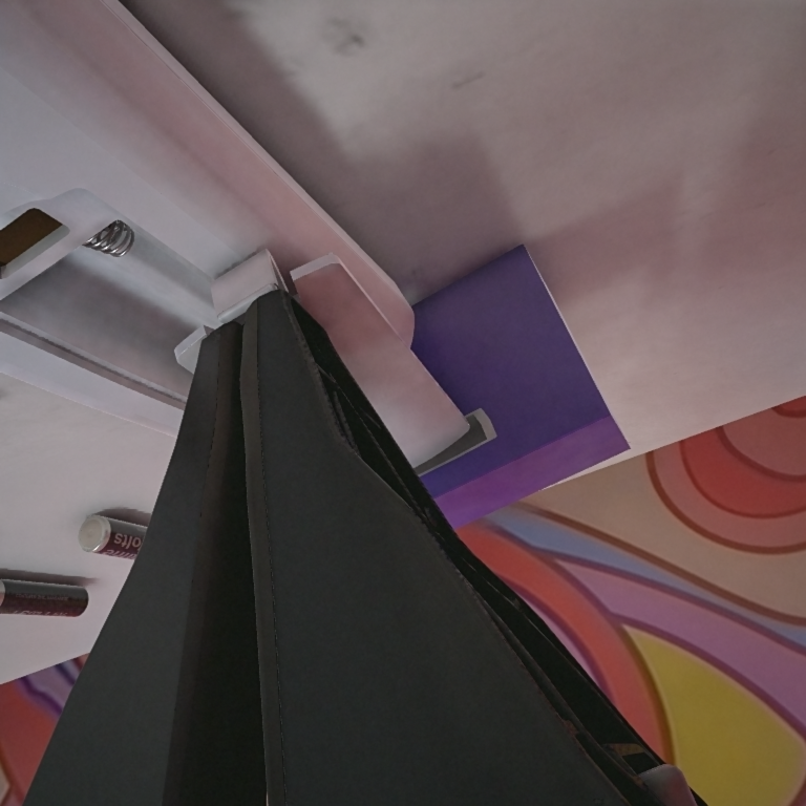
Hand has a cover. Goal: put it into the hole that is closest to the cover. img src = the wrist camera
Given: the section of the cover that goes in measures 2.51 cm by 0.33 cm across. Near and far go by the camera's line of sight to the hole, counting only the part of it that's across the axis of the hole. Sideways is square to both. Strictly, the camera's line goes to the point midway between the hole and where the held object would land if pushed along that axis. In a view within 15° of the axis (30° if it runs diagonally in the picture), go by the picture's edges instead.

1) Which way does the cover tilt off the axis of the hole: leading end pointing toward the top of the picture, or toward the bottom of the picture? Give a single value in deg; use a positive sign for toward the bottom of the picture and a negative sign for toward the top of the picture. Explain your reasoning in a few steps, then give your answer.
Leading end at [418, 459]
50 mm back along its center line: [294, 344]
If it were straight, that would be at [276, 379]
The difference has a component of 39.8 px toward the top of the picture
At about 7.13 px/mm, that's 39.8 / 7.13 = 5.6 mm
Its rear end leans asin(5.6 / 50) = 6° that way, so its leading end points toward the bottom of the picture
Final answer: 6
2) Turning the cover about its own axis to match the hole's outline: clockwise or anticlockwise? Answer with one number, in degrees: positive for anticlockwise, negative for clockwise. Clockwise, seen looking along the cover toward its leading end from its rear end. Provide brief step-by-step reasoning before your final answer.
Across its leading end, its midline runs from [379, 480] to [458, 437]
Matched to the hole, that would run from [378, 477] to [459, 440]
So it's rolled about 5° anticlockwise
Final answer: -5
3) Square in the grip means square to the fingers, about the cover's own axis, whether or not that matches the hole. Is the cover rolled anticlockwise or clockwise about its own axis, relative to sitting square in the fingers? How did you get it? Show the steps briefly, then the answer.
Across its leading end, its midline runs from [379, 480] to [458, 437]
Square in the fingers, that would run from [379, 479] to [459, 438]
So it's rolled about 2° anticlockwise
Final answer: anticlockwise
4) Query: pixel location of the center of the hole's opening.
[420, 457]
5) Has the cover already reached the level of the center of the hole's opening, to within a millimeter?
yes
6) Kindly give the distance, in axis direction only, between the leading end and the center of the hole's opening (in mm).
0.5 mm
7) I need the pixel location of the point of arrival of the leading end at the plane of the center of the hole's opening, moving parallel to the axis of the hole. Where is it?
[419, 459]
